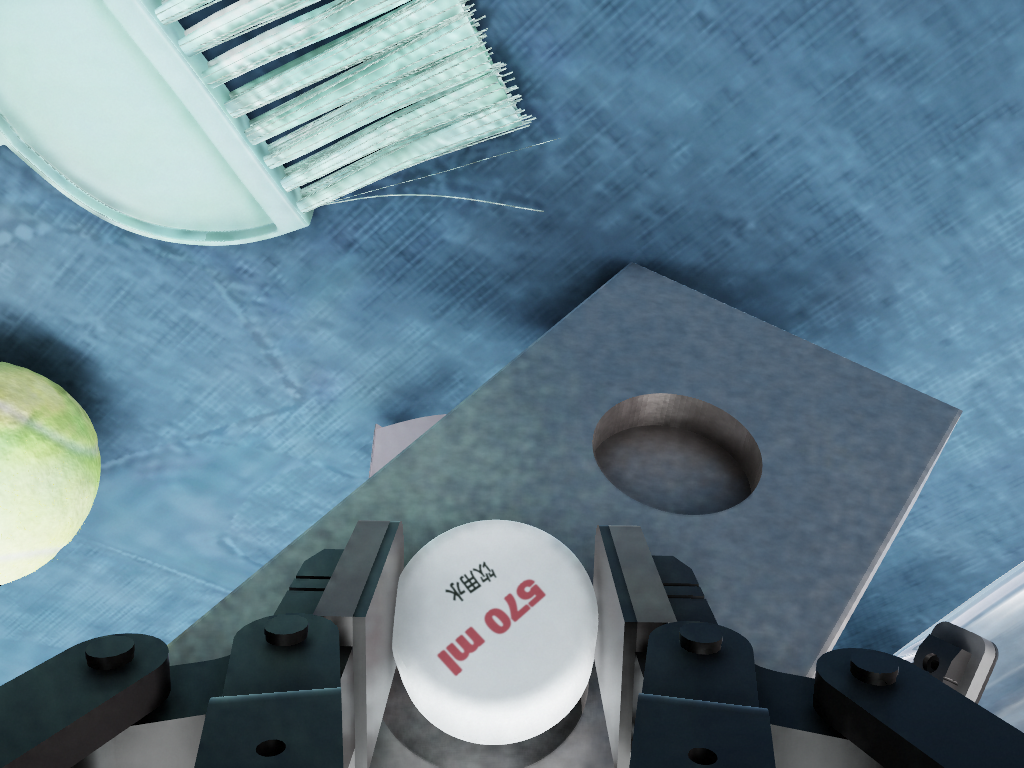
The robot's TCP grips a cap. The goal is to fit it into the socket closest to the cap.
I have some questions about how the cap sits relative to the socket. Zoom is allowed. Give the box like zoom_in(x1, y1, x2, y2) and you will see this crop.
zoom_in(230, 298, 700, 768)
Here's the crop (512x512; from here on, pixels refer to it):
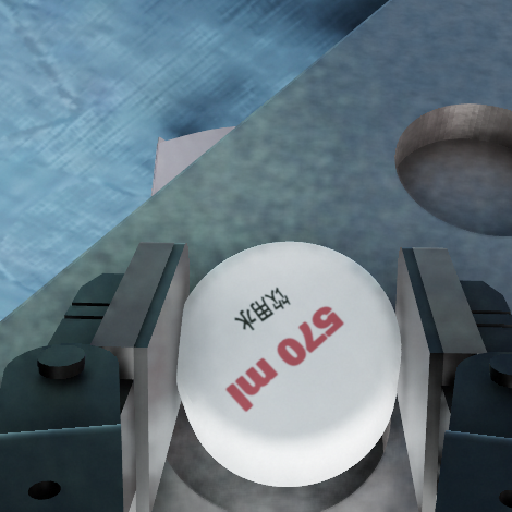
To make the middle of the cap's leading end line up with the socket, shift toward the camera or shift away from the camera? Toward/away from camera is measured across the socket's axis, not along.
Toward
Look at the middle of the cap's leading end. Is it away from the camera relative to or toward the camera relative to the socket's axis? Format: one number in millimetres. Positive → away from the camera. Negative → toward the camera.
1.0
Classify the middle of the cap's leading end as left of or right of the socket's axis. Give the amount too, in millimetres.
Right, 2.2 mm
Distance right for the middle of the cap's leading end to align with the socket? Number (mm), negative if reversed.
-2.2
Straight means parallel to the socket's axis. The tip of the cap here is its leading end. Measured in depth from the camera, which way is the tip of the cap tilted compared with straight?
Away from the camera
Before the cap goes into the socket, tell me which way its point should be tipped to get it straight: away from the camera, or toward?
Toward
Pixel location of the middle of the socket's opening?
[273, 407]
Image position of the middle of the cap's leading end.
[290, 382]
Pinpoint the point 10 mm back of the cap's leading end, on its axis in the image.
[287, 358]
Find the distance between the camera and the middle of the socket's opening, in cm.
17.1 cm
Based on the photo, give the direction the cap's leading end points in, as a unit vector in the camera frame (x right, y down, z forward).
[0.03, 0.58, 0.81]
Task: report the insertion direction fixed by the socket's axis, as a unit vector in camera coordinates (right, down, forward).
[-0.07, 0.74, 0.66]
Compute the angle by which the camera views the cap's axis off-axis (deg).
20°
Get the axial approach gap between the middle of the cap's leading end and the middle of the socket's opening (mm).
5.7 mm
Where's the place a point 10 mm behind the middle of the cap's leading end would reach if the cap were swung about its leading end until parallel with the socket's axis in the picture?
[294, 344]
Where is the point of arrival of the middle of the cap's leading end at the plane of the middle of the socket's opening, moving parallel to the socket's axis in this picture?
[288, 403]
